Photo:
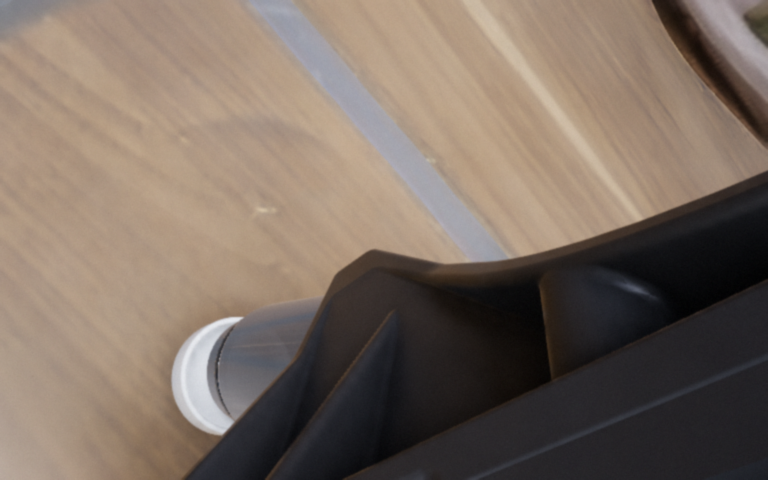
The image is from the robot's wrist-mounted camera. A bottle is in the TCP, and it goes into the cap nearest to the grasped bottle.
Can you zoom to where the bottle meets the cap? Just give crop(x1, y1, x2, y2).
crop(160, 290, 350, 480)
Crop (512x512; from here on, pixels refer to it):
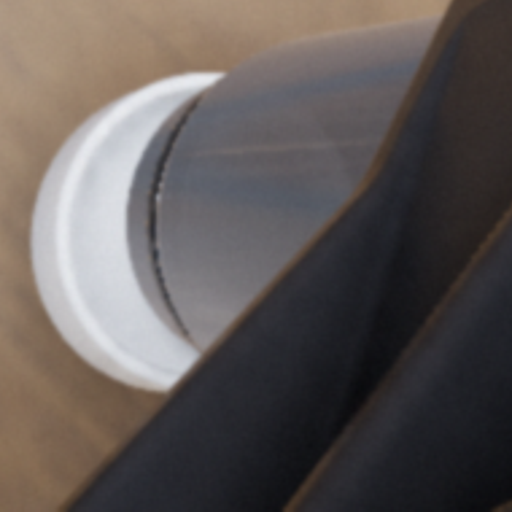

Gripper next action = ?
Swing the bottle's rear end 6 degrees toward the top of the picture and 2 degrees to the near side, pivoting on its leading end. Then guide it straight in.
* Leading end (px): (261, 216)
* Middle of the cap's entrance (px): (215, 227)
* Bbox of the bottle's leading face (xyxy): [126, 75, 385, 361]
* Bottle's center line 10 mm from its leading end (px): (303, 216)
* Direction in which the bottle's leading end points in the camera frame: [-0.59, 0.15, 0.79]
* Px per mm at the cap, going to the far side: 8.5
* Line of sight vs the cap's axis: 21 degrees
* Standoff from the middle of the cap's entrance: 13.2 mm
